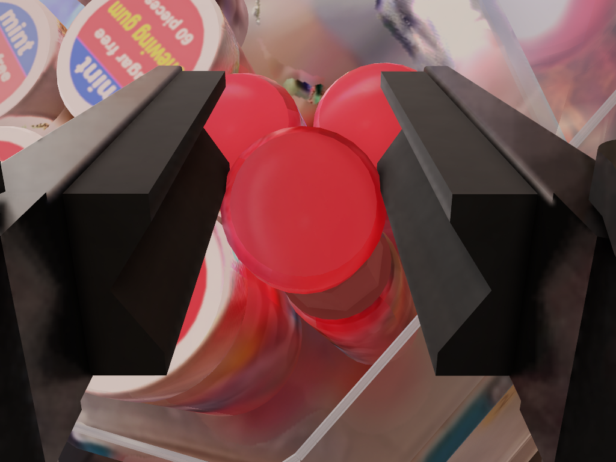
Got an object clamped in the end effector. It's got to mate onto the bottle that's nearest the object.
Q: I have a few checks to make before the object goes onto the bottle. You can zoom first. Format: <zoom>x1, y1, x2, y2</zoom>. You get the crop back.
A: <zoom>190, 110, 430, 350</zoom>
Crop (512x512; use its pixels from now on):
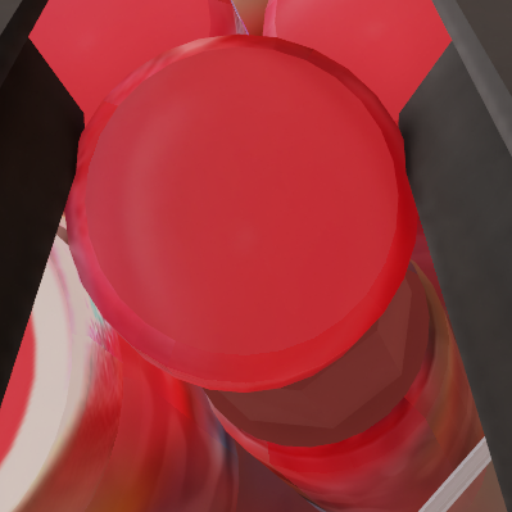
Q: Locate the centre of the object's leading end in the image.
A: (241, 236)
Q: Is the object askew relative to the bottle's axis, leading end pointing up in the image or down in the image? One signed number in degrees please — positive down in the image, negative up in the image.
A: -10.9
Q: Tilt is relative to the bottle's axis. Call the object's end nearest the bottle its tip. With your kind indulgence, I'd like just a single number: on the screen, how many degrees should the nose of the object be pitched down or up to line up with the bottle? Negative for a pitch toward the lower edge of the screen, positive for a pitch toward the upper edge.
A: -10.9°
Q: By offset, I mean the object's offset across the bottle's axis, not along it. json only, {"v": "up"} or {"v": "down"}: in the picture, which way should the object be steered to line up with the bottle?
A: {"v": "down"}
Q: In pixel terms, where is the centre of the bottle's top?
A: (271, 275)
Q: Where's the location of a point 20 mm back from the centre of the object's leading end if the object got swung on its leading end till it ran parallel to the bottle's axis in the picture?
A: (182, 154)
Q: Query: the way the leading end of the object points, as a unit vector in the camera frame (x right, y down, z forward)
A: [-0.01, 0.14, 0.99]
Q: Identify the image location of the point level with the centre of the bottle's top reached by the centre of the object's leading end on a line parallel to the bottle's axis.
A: (258, 260)
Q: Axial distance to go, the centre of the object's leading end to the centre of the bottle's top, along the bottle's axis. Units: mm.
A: 7 mm
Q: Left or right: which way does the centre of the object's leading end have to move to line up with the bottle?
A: right
